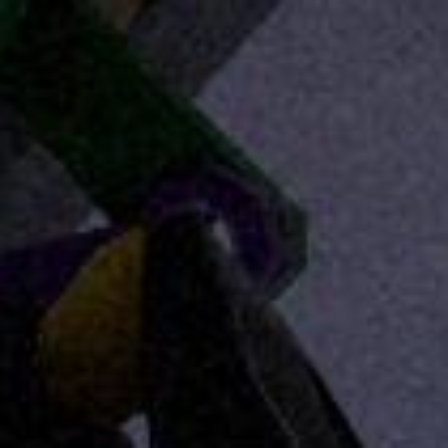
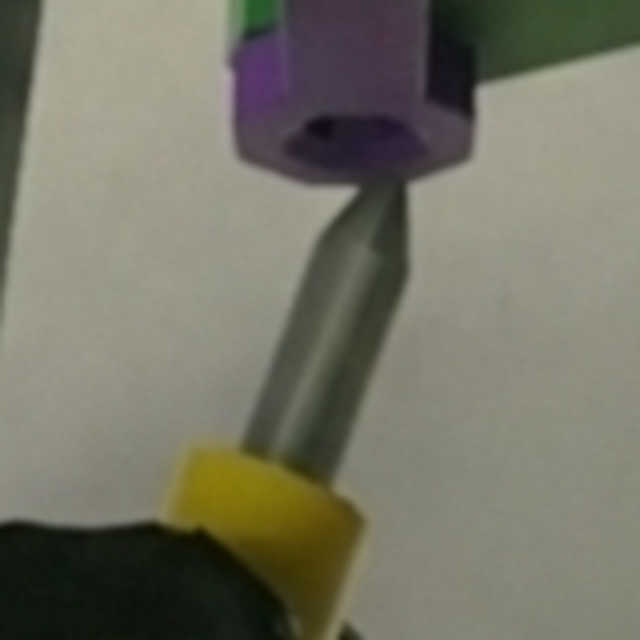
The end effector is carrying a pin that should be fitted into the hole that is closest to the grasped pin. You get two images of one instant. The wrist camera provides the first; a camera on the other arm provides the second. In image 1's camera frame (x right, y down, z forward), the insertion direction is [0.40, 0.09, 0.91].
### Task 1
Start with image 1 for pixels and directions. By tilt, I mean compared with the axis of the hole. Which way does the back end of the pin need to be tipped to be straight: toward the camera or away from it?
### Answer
The back end needs to be tipped away from the camera.
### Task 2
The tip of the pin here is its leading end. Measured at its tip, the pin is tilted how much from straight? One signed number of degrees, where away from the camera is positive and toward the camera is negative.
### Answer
+11°
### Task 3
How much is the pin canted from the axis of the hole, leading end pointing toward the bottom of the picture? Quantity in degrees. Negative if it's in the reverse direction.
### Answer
-19
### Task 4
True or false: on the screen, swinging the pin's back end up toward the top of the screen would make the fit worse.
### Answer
False
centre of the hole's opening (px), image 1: (197, 243)
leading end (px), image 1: (193, 219)
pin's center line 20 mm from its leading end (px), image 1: (156, 278)
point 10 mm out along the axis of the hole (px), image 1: (162, 245)
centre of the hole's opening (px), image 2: (354, 141)
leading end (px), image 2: (391, 178)
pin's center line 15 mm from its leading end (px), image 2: (318, 381)
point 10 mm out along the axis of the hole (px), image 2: (354, 279)
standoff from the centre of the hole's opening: 2.3 mm
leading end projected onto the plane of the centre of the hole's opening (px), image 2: (391, 148)
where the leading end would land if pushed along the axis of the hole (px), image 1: (201, 219)
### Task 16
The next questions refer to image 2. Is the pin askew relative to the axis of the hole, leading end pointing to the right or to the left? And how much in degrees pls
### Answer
right, 21°
